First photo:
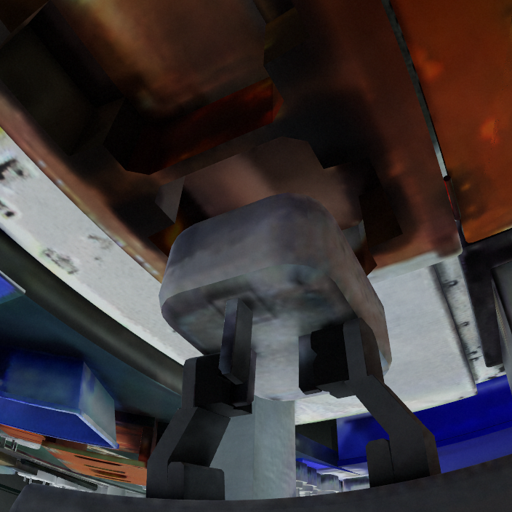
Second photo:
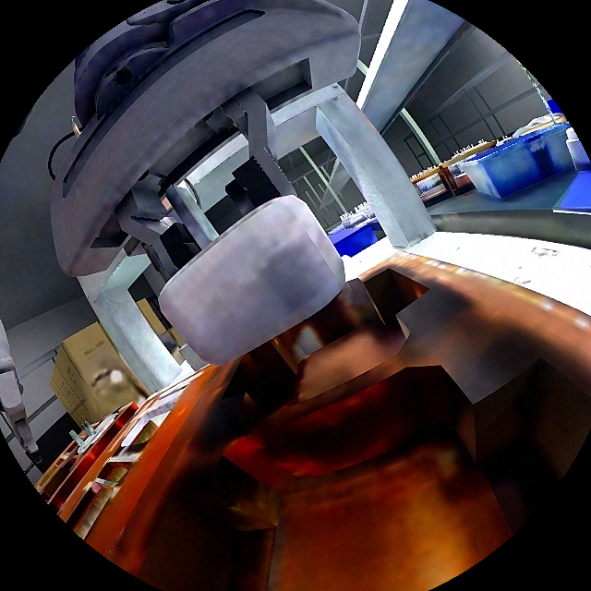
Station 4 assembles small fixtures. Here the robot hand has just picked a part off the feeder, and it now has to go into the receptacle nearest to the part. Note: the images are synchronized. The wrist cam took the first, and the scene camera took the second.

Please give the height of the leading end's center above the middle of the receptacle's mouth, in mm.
19.9 mm
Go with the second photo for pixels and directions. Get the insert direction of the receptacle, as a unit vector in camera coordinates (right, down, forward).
[0.54, 0.82, 0.19]
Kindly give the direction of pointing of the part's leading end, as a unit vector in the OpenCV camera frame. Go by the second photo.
[0.56, 0.79, 0.27]
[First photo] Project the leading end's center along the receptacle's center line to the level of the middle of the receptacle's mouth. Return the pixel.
[285, 237]
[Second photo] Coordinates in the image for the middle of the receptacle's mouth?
[314, 330]
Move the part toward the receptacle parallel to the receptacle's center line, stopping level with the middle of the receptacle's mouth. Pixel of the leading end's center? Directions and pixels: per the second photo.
[306, 333]
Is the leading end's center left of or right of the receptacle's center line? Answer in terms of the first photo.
right
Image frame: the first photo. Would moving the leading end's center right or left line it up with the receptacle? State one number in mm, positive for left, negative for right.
4.1
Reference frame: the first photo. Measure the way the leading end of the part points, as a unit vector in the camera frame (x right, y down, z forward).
[0.03, -0.58, 0.81]
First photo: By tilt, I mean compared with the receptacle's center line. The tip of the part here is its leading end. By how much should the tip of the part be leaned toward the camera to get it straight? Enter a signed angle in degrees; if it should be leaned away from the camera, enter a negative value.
5°
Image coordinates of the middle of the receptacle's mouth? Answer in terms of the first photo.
[274, 238]
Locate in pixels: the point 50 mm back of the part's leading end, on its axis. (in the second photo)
[212, 199]
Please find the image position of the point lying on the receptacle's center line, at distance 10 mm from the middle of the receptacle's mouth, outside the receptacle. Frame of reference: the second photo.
[301, 311]
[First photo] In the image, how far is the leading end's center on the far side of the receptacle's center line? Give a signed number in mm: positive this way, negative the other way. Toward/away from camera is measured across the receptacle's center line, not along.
-0.5
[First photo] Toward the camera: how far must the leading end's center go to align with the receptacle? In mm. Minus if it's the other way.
-0.5
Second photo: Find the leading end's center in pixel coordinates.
[281, 296]
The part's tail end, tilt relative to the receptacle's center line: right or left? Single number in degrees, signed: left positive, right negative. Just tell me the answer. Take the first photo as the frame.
1
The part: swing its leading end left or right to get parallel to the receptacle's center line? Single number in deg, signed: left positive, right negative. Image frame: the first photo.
1
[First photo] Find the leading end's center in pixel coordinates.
[286, 279]
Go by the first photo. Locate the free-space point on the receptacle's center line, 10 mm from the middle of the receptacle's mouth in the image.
[274, 258]
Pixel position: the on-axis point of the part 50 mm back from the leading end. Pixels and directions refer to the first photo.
[284, 409]
